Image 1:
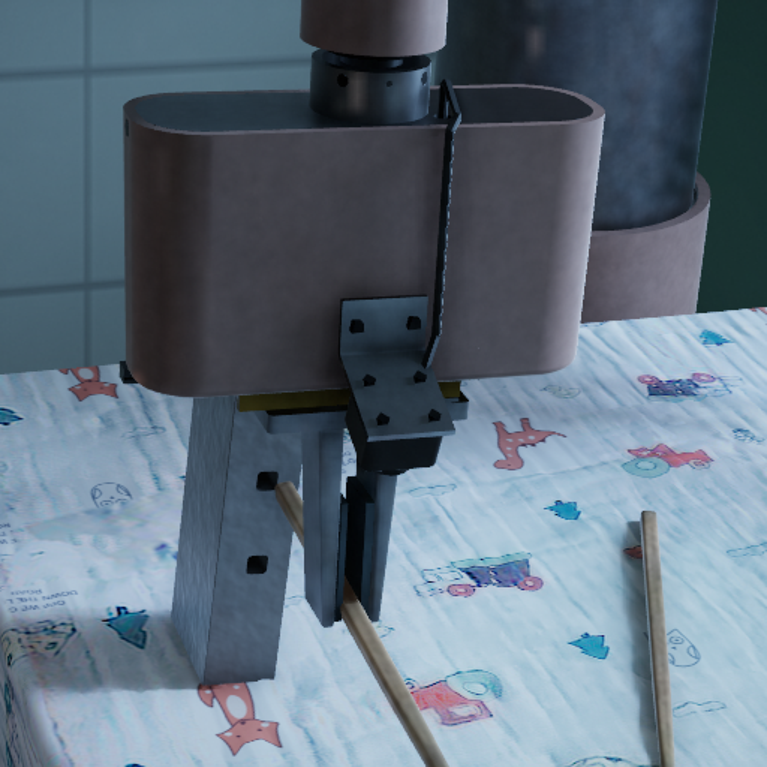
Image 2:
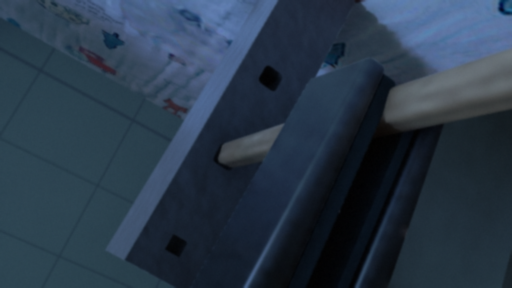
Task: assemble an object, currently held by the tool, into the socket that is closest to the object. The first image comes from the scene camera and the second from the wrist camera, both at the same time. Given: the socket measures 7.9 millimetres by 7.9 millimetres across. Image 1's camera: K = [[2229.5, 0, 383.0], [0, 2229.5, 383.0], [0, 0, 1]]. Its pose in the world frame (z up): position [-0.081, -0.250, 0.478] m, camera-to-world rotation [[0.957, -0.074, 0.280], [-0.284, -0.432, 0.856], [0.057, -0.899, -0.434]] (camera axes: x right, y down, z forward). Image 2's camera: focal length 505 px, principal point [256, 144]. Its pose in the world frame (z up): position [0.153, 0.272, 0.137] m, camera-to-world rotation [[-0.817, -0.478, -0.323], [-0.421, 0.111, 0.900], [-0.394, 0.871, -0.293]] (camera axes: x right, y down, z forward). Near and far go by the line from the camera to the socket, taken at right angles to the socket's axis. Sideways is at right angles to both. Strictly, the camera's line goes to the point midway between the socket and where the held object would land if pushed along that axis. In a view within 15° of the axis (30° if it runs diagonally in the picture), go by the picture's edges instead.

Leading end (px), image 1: [282, 488]
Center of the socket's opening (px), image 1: [267, 481]
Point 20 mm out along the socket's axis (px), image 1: [282, 507]
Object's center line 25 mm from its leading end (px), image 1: [301, 521]
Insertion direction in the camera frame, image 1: [-0.32, -0.43, 0.84]
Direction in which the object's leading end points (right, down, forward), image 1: [-0.30, -0.43, 0.85]
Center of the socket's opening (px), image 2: [226, 156]
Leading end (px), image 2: [227, 156]
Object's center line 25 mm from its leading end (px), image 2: [258, 147]
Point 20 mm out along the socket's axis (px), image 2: [247, 150]
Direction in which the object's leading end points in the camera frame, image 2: [-0.41, 0.12, 0.91]
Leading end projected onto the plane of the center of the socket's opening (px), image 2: [217, 159]
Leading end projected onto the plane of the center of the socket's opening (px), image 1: [274, 474]
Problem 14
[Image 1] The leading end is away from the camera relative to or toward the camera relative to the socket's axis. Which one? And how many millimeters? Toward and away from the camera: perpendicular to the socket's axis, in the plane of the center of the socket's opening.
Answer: 1 mm toward
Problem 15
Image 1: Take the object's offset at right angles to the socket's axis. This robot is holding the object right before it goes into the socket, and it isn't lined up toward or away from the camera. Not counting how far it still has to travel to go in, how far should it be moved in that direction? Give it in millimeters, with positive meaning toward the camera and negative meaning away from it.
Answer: -1 mm
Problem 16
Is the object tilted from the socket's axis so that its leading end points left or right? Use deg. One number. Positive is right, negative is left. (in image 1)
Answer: 1.1
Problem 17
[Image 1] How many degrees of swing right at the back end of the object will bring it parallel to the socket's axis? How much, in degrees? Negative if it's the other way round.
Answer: 1.1
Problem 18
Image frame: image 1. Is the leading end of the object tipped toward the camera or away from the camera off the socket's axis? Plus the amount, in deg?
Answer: 0.7° away
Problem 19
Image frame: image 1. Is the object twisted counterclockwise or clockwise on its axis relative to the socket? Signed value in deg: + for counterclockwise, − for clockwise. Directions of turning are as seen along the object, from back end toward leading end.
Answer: 12.3
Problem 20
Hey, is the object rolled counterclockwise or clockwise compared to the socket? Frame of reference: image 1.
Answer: Counterclockwise
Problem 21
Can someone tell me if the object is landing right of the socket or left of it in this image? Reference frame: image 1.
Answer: It's landing right of it.
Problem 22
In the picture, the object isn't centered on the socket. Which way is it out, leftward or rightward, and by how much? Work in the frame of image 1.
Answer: Rightward, 4 mm
